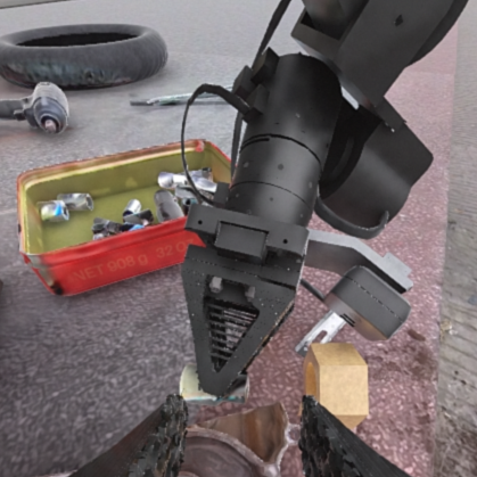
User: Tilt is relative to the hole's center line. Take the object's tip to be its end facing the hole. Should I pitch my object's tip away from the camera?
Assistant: Yes.

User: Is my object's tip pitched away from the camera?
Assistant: No.

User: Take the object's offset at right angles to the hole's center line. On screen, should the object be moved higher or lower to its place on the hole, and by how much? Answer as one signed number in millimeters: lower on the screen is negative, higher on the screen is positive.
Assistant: +2.3 mm

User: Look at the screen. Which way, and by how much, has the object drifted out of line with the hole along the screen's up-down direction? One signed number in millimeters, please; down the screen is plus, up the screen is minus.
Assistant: +2.3 mm

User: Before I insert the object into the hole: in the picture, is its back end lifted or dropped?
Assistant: Lifted

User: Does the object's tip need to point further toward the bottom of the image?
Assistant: No

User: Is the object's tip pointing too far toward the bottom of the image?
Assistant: Yes
